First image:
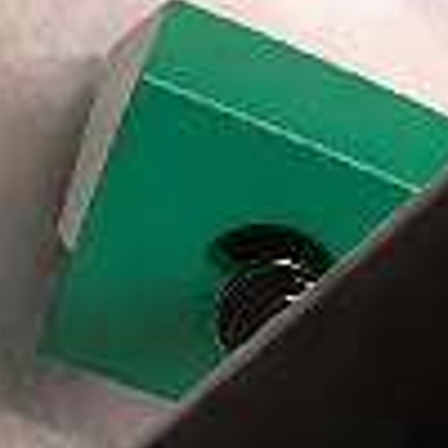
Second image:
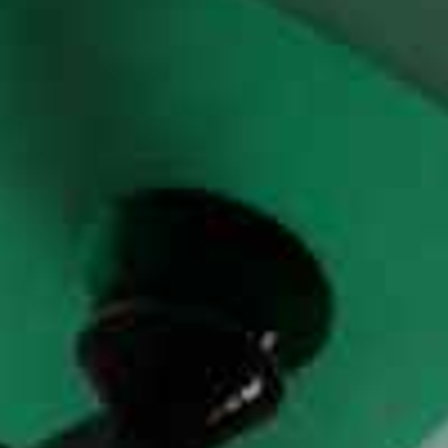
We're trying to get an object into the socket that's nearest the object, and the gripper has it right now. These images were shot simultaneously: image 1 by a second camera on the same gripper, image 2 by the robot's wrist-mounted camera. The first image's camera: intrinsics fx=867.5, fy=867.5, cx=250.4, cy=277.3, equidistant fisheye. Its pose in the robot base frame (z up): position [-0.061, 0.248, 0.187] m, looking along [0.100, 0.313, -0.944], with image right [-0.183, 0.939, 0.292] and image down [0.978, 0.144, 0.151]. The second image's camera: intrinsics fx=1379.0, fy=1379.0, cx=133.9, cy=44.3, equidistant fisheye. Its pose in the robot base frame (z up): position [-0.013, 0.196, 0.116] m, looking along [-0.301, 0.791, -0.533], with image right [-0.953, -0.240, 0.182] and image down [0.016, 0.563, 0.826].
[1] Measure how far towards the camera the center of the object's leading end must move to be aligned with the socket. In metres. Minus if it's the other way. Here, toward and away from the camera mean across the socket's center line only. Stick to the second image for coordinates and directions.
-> 0.0004
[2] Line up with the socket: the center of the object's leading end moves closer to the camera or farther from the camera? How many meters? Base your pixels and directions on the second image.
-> closer, 0.0004 m
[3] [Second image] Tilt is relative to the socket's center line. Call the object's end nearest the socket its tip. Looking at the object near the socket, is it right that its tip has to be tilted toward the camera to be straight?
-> No
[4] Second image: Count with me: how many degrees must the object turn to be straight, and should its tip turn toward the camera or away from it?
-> 15 degrees, away from the camera.
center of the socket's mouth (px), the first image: [267, 284]
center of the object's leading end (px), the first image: [268, 300]
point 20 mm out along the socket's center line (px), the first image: [255, 392]
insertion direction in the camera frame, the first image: [0.08, -0.63, 0.77]
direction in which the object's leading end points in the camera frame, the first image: [-0.20, -0.57, 0.80]
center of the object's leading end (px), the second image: [191, 324]
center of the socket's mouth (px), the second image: [205, 290]
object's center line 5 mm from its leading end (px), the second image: [174, 383]
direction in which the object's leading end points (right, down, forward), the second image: [0.26, -0.76, 0.60]
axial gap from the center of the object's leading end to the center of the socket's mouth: 0.0034 m
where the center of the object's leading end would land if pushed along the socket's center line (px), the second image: [204, 294]
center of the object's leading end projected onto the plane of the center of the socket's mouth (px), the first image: [270, 284]
